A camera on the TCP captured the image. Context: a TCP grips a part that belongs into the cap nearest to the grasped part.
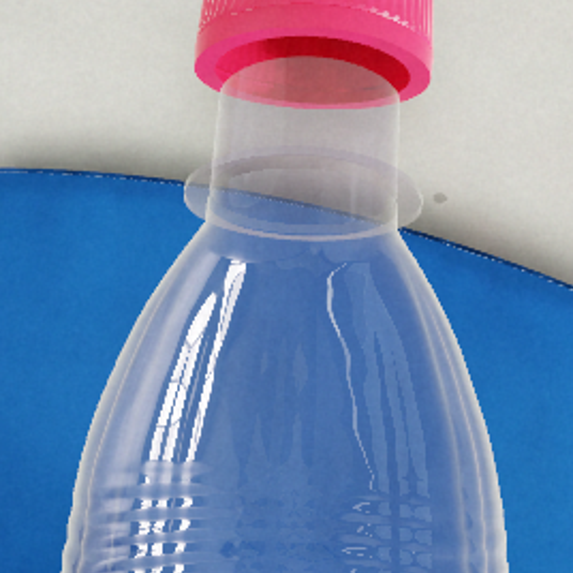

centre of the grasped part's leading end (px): (309, 102)
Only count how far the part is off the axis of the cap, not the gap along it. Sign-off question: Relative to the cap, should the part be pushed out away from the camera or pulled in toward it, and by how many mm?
In toward the camera, 5 mm
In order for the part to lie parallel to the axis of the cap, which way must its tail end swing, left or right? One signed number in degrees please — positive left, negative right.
0
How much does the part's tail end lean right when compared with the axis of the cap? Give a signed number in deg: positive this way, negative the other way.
0
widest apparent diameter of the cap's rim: 196 px
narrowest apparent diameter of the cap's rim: 68 px
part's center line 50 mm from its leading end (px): (290, 428)
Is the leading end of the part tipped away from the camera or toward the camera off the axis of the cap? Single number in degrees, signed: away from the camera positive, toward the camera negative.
11
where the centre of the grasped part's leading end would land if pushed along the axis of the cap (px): (310, 85)
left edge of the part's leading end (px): (219, 100)
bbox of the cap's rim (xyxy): [214, 35, 410, 104]
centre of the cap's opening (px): (312, 73)
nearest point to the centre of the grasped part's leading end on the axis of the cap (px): (310, 91)
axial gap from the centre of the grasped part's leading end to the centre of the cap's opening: 0.3 cm
